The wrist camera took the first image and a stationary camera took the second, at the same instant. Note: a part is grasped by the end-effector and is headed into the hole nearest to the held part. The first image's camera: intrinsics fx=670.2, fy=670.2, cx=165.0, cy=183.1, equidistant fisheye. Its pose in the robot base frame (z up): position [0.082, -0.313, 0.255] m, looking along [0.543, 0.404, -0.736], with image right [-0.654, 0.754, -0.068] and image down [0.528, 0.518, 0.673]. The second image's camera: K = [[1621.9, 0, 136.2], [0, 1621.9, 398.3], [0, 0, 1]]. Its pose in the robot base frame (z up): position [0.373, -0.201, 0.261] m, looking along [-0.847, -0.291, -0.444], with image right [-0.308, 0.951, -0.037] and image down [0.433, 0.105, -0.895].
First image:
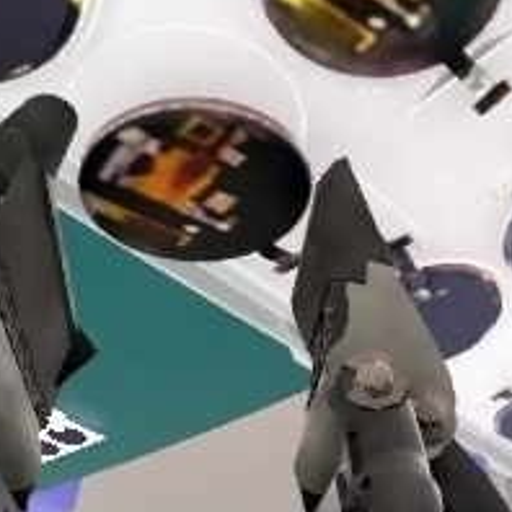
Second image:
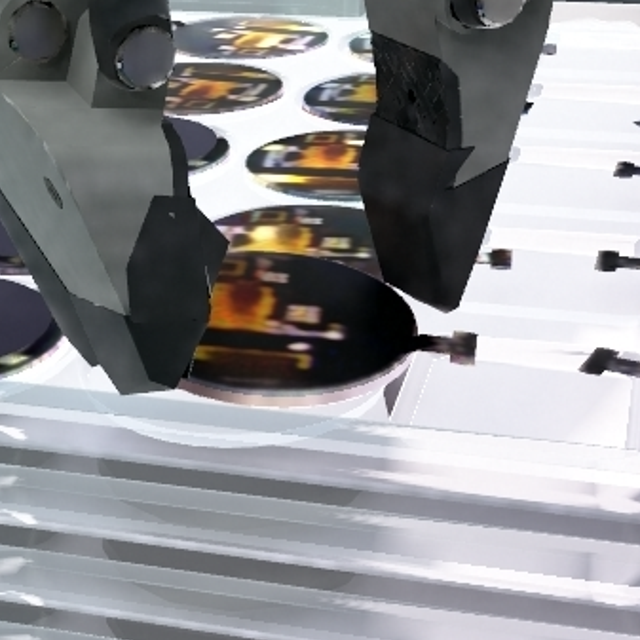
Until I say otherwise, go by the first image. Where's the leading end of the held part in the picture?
(194, 183)
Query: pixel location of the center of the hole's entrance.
(181, 137)
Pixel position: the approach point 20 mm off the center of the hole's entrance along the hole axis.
(176, 208)
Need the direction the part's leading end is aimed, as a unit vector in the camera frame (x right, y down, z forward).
[0.05, -0.74, 0.66]
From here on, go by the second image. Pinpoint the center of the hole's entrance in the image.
(233, 361)
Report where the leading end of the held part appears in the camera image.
(267, 333)
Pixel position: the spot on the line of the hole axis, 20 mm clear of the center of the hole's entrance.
(232, 243)
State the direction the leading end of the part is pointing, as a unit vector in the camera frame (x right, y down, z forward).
[-0.01, 0.85, 0.52]
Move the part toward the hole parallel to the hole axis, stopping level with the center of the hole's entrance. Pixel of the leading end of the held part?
(267, 372)
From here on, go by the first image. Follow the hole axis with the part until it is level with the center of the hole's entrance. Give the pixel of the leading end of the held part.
(195, 161)
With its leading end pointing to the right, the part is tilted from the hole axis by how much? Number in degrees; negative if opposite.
-0.9
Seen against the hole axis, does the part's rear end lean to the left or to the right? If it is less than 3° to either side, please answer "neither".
neither
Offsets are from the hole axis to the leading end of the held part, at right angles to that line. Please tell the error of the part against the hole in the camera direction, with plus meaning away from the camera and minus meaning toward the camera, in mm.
+6.0 mm
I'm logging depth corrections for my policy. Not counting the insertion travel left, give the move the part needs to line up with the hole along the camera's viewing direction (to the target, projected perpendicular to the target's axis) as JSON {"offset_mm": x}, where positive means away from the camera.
{"offset_mm": -6.0}
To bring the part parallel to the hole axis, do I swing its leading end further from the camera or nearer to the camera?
further
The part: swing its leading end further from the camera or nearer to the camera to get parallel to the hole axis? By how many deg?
further, 5.8°
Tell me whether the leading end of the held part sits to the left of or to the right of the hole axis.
right
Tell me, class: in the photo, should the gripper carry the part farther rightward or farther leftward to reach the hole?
It should carry it farther leftward.
